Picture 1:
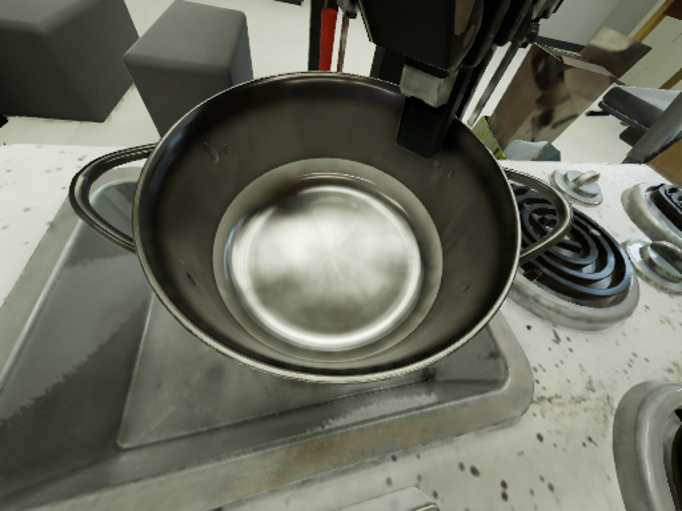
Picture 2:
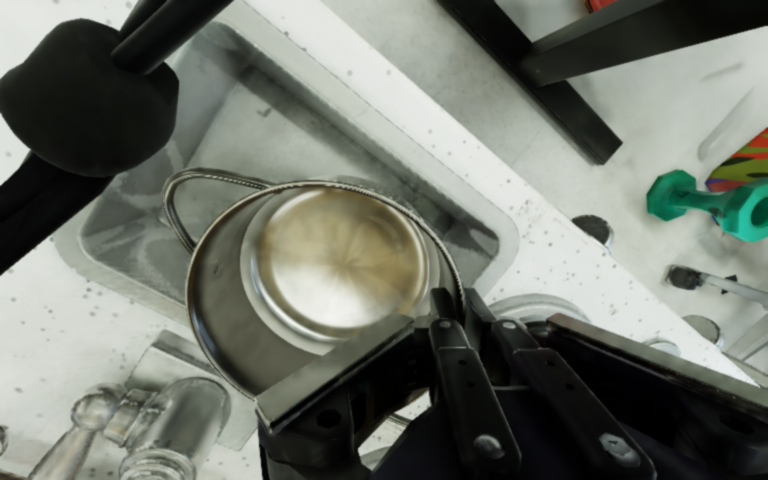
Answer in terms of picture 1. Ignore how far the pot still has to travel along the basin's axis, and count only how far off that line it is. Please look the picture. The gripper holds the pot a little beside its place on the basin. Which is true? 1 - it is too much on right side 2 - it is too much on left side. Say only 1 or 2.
1
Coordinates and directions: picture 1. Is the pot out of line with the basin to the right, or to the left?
right
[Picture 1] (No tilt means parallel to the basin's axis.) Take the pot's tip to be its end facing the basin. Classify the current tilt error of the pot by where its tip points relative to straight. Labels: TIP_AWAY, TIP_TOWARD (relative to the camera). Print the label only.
TIP_AWAY
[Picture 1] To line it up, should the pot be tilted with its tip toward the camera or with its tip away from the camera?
Tilt it 8° with its tip toward the camera.
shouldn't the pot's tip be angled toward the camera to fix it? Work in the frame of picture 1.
yes
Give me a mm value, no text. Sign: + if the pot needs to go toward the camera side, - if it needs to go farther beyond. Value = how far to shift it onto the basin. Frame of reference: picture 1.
9
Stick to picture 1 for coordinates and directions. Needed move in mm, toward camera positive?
9 mm
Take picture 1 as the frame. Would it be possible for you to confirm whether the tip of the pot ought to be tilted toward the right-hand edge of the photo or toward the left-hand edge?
It ought to be tilted toward the left-hand edge.
